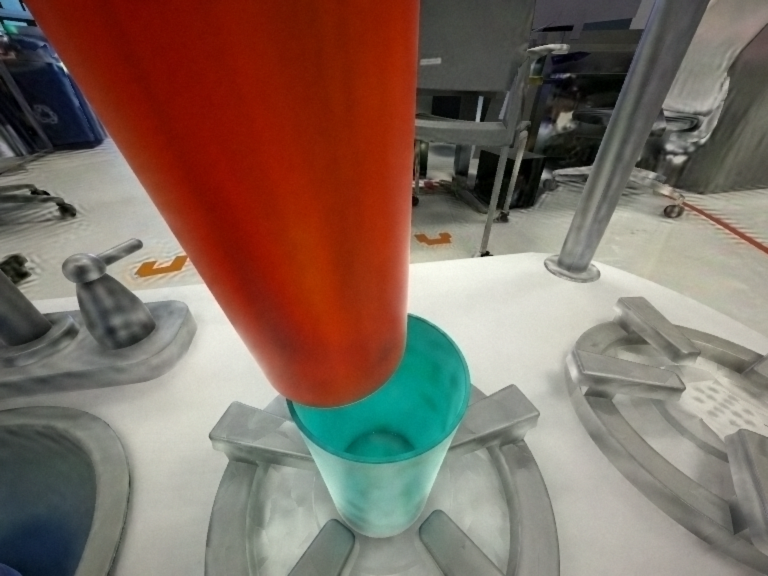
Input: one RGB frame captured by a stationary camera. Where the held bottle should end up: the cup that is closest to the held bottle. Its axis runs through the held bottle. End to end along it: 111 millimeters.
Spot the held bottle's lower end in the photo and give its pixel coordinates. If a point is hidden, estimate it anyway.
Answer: [335, 338]
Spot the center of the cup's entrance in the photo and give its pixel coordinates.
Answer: [378, 367]
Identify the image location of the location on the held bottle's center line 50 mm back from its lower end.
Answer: [278, 130]
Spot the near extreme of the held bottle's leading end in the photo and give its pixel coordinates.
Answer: [337, 410]
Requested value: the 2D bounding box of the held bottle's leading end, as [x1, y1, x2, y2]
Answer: [262, 286, 405, 410]
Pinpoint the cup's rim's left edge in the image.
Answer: [289, 375]
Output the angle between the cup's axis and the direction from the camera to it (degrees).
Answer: 39.4°
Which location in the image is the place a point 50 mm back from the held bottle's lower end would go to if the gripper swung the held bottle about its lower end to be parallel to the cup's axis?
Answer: [305, 110]
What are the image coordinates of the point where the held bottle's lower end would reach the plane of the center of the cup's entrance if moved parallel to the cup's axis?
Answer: [338, 364]
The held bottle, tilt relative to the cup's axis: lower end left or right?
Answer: right
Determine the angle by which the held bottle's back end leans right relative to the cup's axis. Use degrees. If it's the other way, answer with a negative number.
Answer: -3.1
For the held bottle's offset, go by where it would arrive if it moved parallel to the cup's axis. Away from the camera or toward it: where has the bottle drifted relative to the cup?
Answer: Away from it
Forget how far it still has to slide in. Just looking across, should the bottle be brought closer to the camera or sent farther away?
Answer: closer
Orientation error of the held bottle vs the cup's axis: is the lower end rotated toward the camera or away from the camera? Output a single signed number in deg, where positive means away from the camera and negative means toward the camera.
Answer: 12.5
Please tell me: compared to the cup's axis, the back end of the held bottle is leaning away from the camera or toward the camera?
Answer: toward
